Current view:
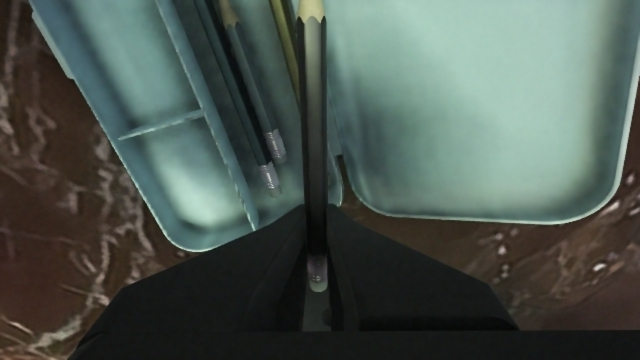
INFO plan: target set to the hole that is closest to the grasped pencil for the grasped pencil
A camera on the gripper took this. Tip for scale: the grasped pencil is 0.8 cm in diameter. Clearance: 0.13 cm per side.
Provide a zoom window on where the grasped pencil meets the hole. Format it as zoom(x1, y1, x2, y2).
zoom(240, 220, 380, 360)
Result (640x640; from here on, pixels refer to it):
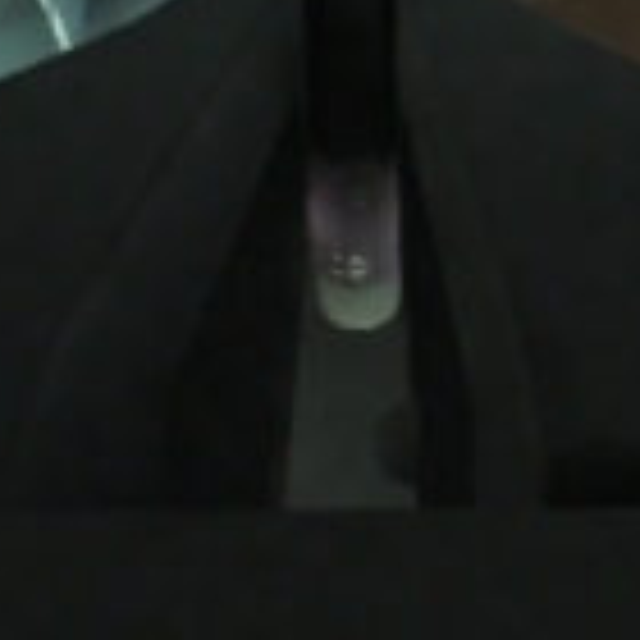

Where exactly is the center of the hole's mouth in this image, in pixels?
[426, 437]

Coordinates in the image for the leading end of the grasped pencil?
[359, 303]

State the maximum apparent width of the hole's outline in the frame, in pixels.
114 px

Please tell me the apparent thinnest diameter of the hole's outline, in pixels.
91 px

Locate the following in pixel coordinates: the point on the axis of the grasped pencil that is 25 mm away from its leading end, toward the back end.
[352, 65]

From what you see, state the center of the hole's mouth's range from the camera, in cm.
14.5 cm

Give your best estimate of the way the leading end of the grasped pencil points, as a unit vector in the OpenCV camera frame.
[0.02, 0.89, 0.45]

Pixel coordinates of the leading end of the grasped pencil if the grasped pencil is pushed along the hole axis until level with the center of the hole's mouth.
[408, 463]

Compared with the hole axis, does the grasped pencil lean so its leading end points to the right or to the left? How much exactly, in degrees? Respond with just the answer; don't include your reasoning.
Left, 11 deg

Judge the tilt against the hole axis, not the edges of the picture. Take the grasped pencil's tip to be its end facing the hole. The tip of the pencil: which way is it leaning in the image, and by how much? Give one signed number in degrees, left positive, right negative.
11°

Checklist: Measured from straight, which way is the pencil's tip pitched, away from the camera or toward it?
The tip is pitched 3° away from the camera.

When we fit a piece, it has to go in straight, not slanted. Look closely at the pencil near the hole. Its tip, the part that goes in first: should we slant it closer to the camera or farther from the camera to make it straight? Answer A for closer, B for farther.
A

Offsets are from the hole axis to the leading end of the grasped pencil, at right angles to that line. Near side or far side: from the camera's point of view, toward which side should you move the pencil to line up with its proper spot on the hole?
Far side

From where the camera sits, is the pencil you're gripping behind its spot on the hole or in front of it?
In front
